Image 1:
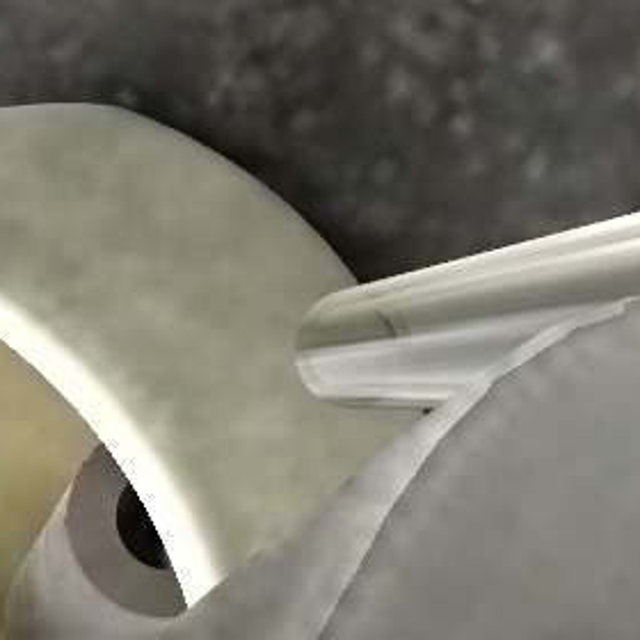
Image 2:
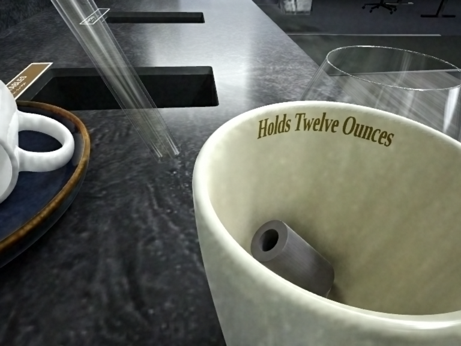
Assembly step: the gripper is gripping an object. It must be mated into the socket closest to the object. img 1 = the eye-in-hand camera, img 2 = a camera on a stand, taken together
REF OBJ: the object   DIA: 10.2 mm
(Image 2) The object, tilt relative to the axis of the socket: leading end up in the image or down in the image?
down
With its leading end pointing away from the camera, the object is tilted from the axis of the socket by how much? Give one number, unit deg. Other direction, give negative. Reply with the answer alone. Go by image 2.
+4
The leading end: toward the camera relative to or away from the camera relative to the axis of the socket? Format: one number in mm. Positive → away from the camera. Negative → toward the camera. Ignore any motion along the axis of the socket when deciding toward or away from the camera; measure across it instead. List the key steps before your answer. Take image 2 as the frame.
Image 2: leading end at (169, 155), socket at (268, 240)
Image 1: leading end at (353, 348), socket at (170, 515)
Let g be the gap along the axis, d the offset away from image 2's camera, and s the offset downward in image 2
s ≈ -1.8 mm
In image 2 it looks 47.0 mm out along the axis: 0.74 g + 0.67 d + 0.01 s = 47.0
In image 1 it looks 4.3 mm across the axis (right is positive): 0.87 d - 0.49 s = 4.3
Solving: g = 60.0 mm, d = 3.9 mm
Answer: +3.9
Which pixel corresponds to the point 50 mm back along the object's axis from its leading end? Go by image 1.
(465, 334)
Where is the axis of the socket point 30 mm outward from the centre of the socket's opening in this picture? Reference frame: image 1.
(234, 427)
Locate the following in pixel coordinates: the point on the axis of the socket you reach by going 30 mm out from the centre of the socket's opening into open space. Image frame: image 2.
(224, 205)
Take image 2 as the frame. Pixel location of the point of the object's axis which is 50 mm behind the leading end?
(82, 16)
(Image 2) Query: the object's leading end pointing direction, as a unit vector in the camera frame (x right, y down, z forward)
[0.41, 0.78, 0.47]
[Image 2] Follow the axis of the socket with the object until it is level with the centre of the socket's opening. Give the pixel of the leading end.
(266, 233)
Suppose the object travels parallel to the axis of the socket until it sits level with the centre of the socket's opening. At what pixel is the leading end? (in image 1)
(206, 536)
